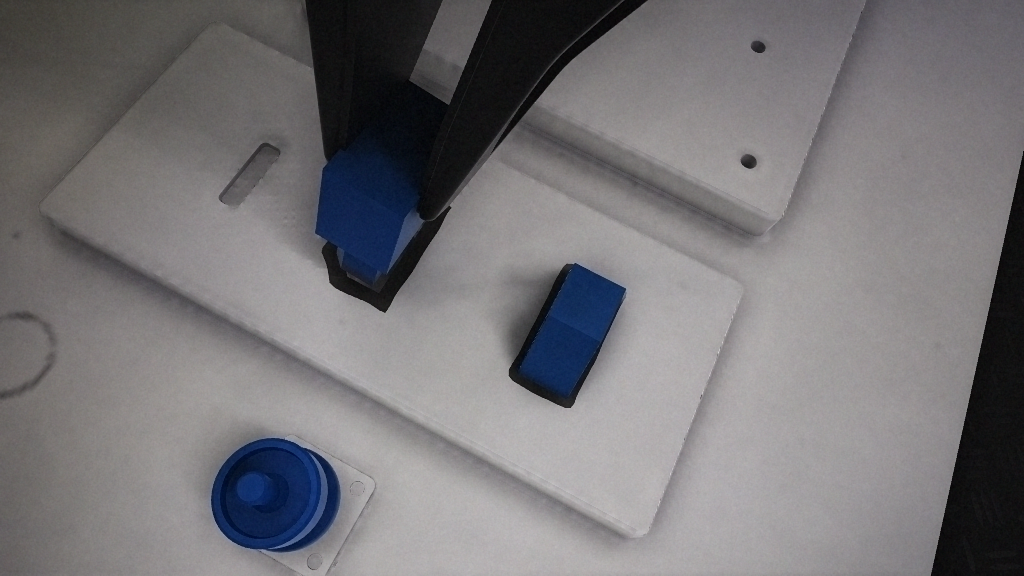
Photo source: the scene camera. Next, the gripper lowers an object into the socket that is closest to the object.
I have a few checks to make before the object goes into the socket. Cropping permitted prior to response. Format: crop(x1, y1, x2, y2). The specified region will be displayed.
crop(240, 90, 510, 360)
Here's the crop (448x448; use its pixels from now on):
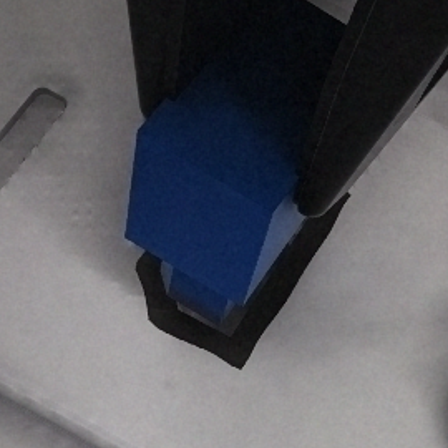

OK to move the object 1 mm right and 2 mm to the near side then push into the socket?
No. That move goes the wrong way. Swing the object's top 14° left and 3° to the near side, pivoting on its bottom. Shift the object 1 mm right and 2 mm to the far side. Then push it straight in.
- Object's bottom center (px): (227, 247)
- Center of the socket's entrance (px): (235, 246)
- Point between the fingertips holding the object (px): (252, 163)
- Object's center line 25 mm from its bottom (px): (271, 97)
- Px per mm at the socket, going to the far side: 8.4
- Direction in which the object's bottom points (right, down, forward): [-0.32, 0.44, 0.84]
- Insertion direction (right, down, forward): [-0.10, 0.36, 0.93]
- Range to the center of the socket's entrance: 11.7 cm
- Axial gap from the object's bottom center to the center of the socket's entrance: 4 mm
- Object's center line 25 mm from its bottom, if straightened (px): (199, 115)
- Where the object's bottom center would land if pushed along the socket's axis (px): (231, 265)
